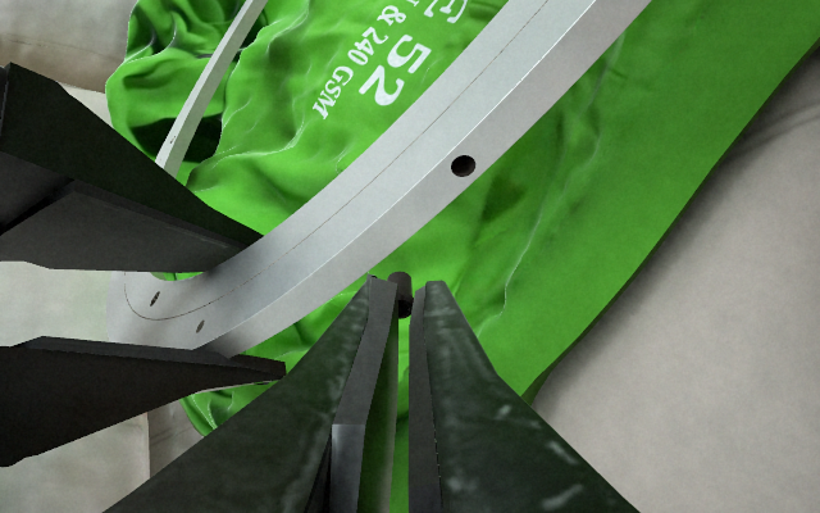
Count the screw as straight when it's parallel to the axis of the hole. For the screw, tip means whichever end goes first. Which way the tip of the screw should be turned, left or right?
It should be turned to the left.

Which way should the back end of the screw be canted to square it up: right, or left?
It should be canted right.

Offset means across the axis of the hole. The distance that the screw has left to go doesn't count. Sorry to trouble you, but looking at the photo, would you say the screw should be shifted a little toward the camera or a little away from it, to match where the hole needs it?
toward

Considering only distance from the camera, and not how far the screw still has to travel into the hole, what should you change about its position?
Move it closer to the camera

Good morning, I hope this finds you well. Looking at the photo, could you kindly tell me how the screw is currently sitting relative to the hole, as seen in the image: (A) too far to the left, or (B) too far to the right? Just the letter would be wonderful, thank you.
A
